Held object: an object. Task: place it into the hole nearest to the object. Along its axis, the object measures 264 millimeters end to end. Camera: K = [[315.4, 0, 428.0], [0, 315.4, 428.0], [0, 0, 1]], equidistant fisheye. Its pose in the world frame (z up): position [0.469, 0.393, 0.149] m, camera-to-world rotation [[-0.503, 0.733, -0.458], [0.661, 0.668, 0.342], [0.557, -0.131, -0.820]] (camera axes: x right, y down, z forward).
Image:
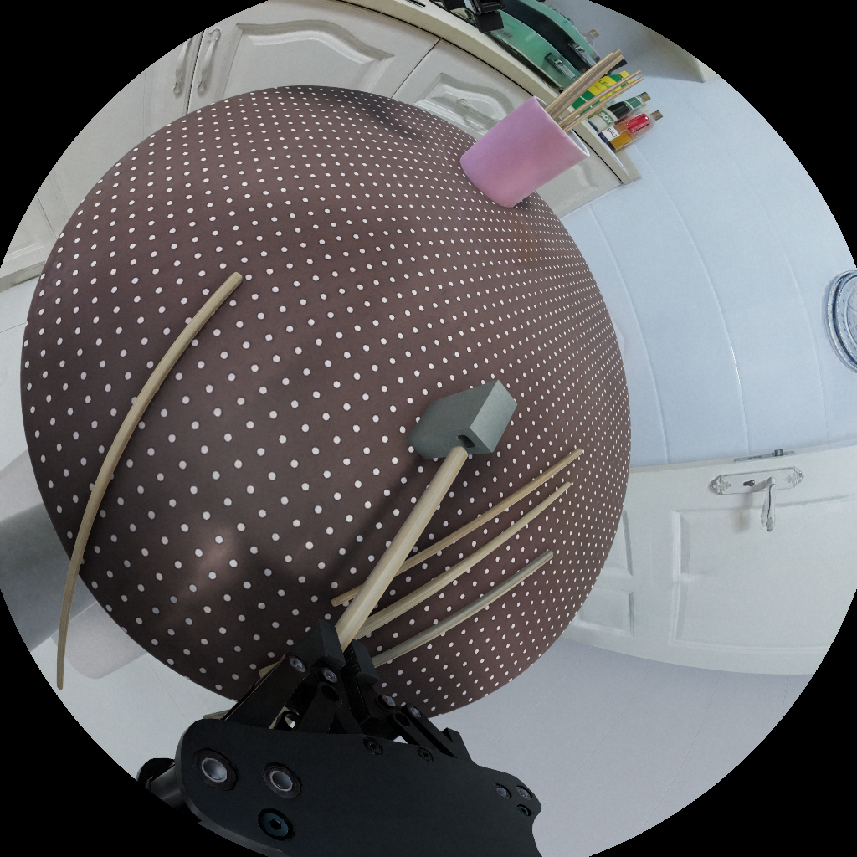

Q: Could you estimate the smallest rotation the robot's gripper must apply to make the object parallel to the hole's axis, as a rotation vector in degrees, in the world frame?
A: [0, 6, 4]

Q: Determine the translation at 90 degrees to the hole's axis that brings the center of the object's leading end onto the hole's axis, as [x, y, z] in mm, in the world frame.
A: [0.0, 1.2, -3.0]

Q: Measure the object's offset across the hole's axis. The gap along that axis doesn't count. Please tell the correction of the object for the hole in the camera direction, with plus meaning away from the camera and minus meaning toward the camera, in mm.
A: +3.2 mm

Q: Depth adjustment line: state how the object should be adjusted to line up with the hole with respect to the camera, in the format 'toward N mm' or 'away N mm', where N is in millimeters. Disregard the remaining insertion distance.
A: away 3.2 mm

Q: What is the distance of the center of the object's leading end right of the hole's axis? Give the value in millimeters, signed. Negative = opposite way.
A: +0.5

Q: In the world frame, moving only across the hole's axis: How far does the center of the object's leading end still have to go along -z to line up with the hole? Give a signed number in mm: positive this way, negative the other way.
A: +3.0

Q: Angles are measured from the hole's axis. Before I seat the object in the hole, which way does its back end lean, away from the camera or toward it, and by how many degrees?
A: Toward the camera, by 7 degrees.
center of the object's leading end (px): (461, 450)
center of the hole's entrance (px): (465, 441)
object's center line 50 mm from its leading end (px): (399, 549)
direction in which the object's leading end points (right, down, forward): [0.49, -0.67, 0.56]

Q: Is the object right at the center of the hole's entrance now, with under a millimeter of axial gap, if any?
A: no
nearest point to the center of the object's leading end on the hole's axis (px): (458, 452)
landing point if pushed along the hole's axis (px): (467, 439)
